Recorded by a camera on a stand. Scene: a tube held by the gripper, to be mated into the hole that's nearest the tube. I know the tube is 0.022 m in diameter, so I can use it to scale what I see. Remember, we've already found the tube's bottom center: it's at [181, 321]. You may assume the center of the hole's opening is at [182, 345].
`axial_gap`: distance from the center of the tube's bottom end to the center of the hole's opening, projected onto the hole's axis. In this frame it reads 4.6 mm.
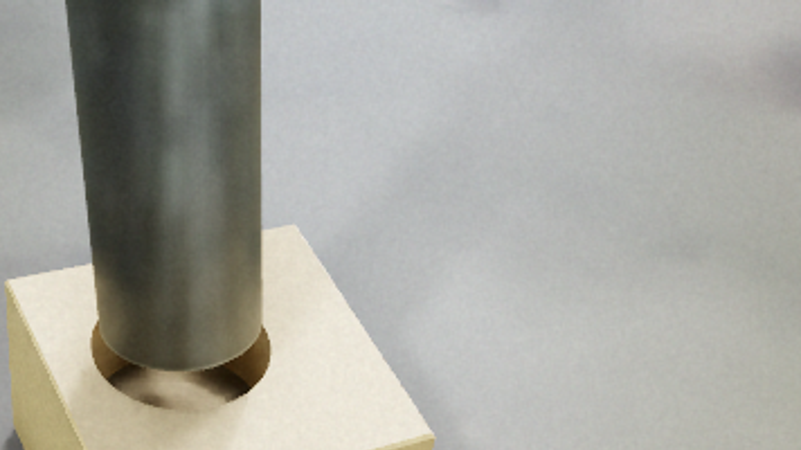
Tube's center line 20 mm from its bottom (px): [175, 198]
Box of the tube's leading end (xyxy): [99, 273, 262, 373]
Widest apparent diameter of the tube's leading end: 163 px
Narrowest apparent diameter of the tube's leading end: 99 px
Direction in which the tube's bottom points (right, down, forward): [-0.10, 0.75, 0.66]
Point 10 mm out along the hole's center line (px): [185, 292]
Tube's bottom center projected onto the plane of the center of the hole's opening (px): [180, 345]
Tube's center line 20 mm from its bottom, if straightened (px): [188, 208]
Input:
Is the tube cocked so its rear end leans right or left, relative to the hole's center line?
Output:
Left
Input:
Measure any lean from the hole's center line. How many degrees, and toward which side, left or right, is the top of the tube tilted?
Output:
5 degrees, left
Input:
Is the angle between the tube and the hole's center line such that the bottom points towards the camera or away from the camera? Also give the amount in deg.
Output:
5 degrees towards
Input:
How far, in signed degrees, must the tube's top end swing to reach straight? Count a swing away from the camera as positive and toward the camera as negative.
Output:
-5°
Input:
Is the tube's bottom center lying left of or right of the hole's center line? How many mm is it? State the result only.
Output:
0.3 mm left
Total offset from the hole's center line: 0.3 mm
